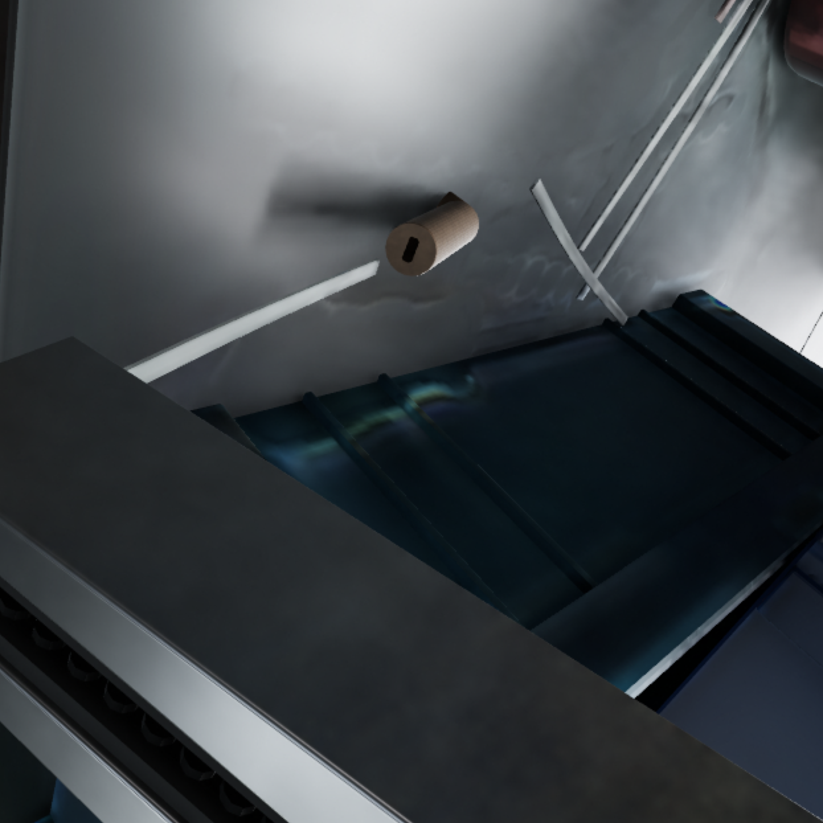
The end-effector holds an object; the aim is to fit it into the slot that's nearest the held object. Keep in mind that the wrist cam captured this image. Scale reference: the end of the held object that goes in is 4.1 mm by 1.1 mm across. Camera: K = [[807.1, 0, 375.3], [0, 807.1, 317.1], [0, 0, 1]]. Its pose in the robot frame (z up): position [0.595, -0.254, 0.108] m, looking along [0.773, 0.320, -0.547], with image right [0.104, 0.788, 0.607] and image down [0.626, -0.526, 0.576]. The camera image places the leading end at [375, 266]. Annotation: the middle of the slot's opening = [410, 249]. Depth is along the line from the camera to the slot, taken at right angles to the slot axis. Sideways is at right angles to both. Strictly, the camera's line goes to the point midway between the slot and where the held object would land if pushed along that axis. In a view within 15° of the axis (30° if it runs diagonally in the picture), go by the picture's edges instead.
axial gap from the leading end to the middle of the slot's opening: 1.2 mm
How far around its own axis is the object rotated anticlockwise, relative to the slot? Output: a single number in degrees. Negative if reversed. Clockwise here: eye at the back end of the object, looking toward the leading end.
2
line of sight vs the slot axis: 20°
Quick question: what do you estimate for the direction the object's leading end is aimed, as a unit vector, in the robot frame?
[0.56, 0.73, -0.38]
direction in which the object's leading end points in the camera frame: [0.40, -0.25, 0.88]
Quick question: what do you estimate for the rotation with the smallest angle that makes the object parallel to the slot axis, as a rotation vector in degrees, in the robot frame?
[-3, 1, -2]
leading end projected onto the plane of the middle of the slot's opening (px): [377, 265]
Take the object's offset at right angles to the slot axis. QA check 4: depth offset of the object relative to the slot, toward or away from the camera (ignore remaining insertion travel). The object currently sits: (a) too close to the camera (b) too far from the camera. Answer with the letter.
b
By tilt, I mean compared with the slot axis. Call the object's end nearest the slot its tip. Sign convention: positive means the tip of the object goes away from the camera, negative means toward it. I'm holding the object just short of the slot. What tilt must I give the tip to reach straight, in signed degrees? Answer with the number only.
4
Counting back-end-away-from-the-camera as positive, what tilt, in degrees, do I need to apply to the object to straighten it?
-4 degrees
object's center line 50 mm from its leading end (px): [227, 339]
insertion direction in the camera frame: [0.34, -0.25, 0.91]
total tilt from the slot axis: 4°
